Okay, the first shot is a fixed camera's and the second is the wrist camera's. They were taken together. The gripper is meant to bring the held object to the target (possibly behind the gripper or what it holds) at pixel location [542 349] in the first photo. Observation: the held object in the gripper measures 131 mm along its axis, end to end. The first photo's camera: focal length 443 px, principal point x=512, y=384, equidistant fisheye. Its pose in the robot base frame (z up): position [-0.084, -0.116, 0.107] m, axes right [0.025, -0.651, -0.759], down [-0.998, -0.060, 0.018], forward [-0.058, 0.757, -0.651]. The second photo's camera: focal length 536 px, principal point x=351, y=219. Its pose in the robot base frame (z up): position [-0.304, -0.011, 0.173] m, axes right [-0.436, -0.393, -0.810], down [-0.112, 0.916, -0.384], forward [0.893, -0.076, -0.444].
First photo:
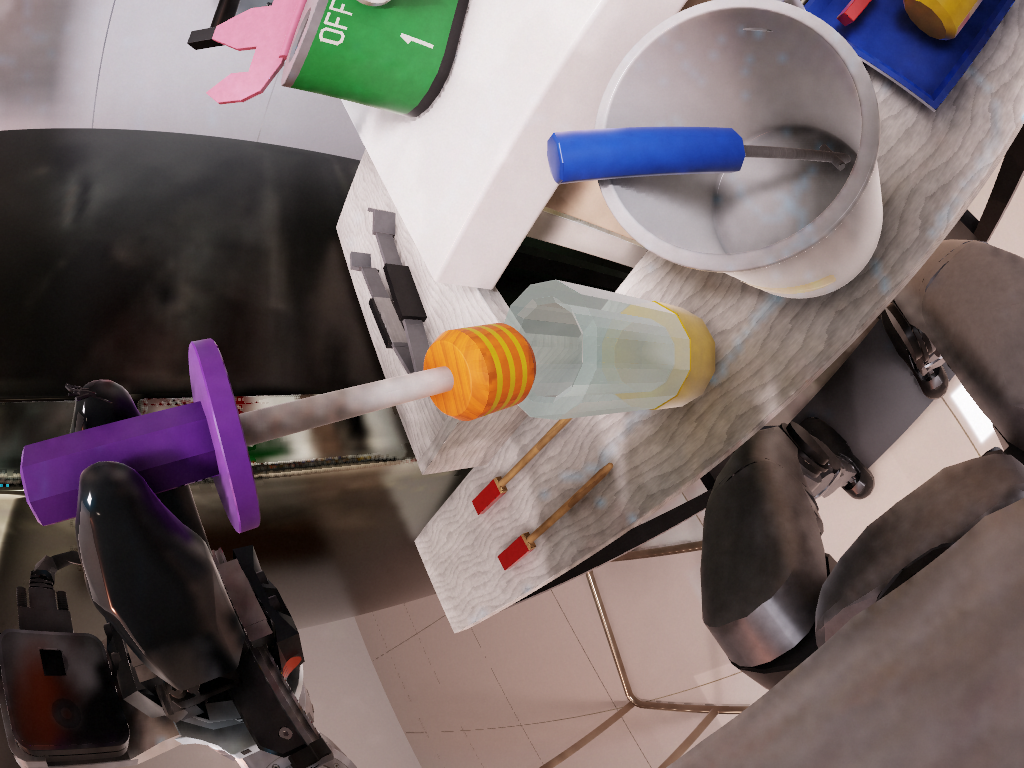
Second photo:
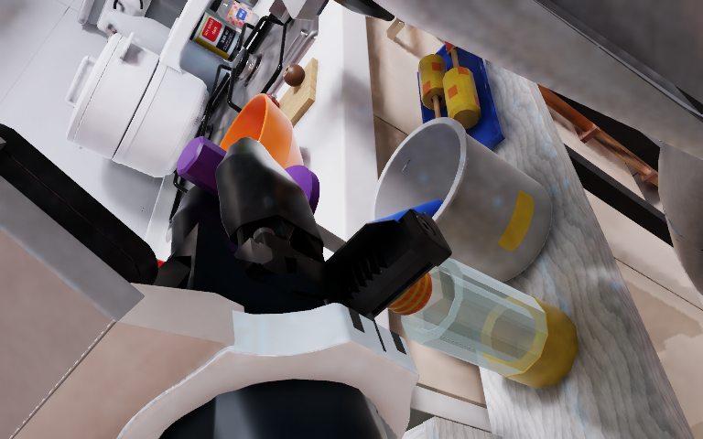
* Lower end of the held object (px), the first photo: x=510, y=362
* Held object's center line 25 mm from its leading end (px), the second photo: x=382, y=273
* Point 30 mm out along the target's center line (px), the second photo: x=384, y=279
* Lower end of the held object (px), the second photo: x=414, y=293
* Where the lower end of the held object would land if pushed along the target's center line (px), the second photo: x=435, y=301
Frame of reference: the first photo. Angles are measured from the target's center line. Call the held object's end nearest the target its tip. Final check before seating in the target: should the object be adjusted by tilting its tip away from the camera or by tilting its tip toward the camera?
It should be adjusted by tilting its tip 6° toward the camera.
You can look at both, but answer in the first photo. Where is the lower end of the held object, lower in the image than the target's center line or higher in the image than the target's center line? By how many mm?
4.6 mm lower
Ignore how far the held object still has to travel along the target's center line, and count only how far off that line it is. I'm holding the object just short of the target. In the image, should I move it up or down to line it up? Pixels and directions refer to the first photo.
up
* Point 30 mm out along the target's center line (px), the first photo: x=468, y=346
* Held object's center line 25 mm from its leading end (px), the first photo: x=448, y=378
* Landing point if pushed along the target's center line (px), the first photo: x=541, y=363
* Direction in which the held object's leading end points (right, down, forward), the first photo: [0.68, -0.20, 0.71]
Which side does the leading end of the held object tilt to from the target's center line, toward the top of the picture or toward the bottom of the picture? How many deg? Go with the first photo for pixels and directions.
10 degrees up
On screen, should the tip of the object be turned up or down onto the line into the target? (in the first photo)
down
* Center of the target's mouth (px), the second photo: x=430, y=298
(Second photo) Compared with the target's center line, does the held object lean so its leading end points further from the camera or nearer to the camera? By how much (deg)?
10 degrees further
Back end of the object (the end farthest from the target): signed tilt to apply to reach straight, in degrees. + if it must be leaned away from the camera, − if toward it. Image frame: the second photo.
10°
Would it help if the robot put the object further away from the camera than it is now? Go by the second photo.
Yes
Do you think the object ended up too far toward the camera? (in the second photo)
Yes
